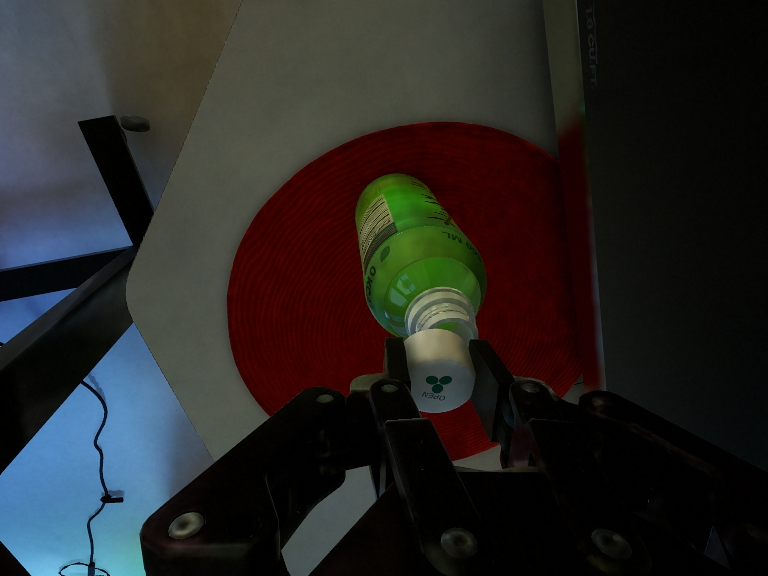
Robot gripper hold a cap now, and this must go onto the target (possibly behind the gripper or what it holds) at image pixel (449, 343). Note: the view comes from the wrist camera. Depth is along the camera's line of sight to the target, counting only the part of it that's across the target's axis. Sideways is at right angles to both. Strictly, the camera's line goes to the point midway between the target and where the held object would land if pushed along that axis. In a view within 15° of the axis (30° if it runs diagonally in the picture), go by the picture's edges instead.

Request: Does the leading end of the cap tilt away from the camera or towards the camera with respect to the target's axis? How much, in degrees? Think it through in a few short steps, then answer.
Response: Leading end at (432, 356)
10 mm back along its center line: (435, 373)
If it were straight, that would be at (437, 371)
The difference has a component of 1.7 px away from the camera
At about 2.06 px/mm, that's 1.7 / 2.06 = 0.8 mm
Its back end leans asin(0.8 / 10) = 5° that way, so its leading end points towards the camera
Final answer: 5 degrees towards

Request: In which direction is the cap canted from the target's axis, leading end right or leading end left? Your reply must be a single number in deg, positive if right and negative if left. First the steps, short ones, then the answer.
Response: Leading end at (432, 356)
10 mm back along its center line: (435, 373)
If it were straight, that would be at (437, 371)
The difference has a component of 2.5 px left
At about 2.57 px/mm, that's 2.5 / 2.57 = 1.0 mm
Its back end leans asin(1.0 / 10) = 6° that way, so its leading end points right
Final answer: +6

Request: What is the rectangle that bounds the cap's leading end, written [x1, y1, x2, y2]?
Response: [395, 327, 468, 383]

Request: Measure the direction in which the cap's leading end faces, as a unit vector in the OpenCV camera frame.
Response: [-0.03, -0.53, 0.85]

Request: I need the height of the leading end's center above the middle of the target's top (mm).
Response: 5.5

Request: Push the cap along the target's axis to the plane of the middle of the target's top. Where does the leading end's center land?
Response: (429, 348)

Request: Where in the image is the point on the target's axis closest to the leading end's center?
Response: (452, 350)
